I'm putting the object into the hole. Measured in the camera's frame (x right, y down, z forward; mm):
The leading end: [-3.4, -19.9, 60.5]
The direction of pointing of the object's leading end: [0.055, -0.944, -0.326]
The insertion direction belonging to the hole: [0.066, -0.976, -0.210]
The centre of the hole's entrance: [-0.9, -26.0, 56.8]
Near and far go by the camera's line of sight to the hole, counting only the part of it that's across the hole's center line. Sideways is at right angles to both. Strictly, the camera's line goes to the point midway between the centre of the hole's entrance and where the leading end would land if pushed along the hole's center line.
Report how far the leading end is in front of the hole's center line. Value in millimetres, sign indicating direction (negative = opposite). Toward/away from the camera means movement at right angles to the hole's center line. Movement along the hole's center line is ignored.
-2.5

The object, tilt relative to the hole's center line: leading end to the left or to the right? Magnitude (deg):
left, 1 deg

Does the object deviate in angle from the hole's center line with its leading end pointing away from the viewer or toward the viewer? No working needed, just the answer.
toward

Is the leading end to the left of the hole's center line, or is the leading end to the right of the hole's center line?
left
